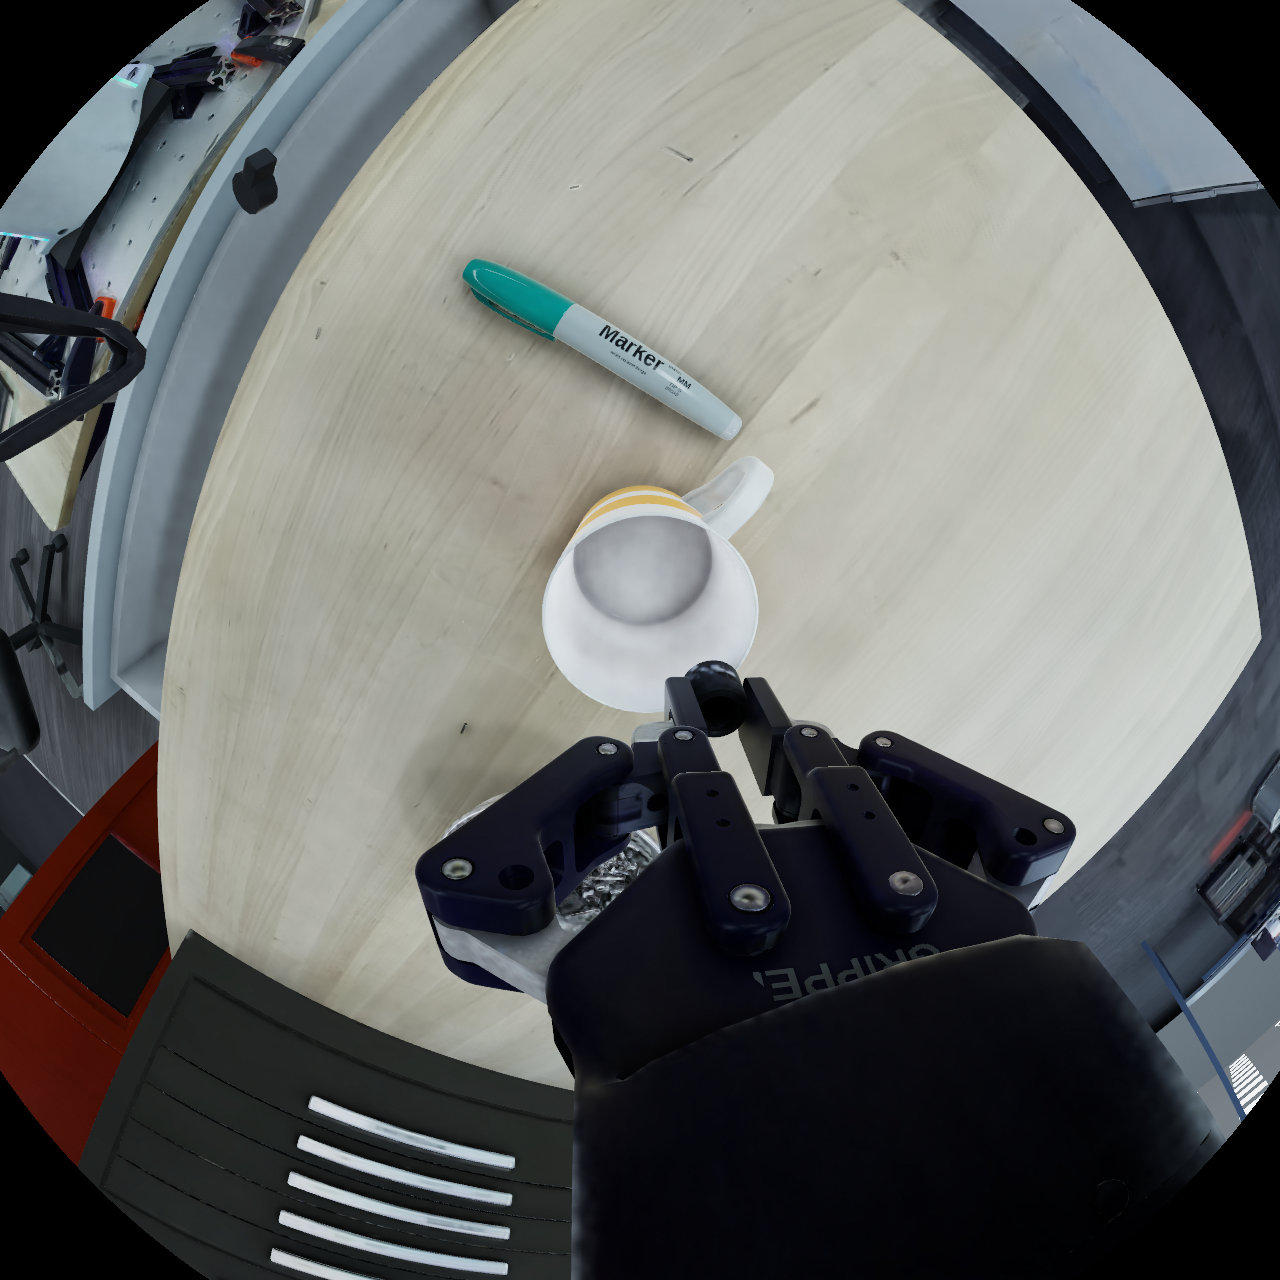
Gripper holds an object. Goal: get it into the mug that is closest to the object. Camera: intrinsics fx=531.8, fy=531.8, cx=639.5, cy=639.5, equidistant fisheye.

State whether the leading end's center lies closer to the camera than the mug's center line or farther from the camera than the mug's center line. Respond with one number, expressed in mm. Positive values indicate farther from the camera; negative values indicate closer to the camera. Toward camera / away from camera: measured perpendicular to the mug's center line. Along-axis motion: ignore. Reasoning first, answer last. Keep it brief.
Leading end at (710, 686), mug at (651, 620)
Gap along the axis ≈ 5.8 mm
Pushed straight in, it lands at (708, 678)
Its miss has a component of 68.5 px farther from the camera
Scale that way ≈ 2.64 px/mm
Offset = 68.5 / 2.64 = 25.9 mm
=> 25.9
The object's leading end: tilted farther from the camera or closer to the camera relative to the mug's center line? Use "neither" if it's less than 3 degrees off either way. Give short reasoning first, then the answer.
Leading end at (710, 686)
10 mm back along its center line: (714, 702)
If it were straight, that would be at (714, 701)
The difference has a component of 0.4 px farther from the camera
At about 2.59 px/mm, that's 0.4 / 2.59 = 0.2 mm
Its back end leans asin(0.2 / 10) = 1° that way, so its leading end points closer to the camera
=> neither
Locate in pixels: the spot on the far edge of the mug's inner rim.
(672, 707)
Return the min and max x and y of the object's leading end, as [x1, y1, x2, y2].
[680, 660, 739, 711]
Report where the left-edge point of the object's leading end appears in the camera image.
(680, 692)
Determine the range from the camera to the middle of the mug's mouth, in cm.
17.4 cm
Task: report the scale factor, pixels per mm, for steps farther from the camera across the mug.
2.8
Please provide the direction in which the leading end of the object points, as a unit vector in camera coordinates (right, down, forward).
[-0.03, -0.44, 0.90]
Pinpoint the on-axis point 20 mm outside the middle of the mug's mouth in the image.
(654, 647)
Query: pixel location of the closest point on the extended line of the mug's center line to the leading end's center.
(652, 627)
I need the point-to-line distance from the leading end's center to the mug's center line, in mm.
29.8 mm
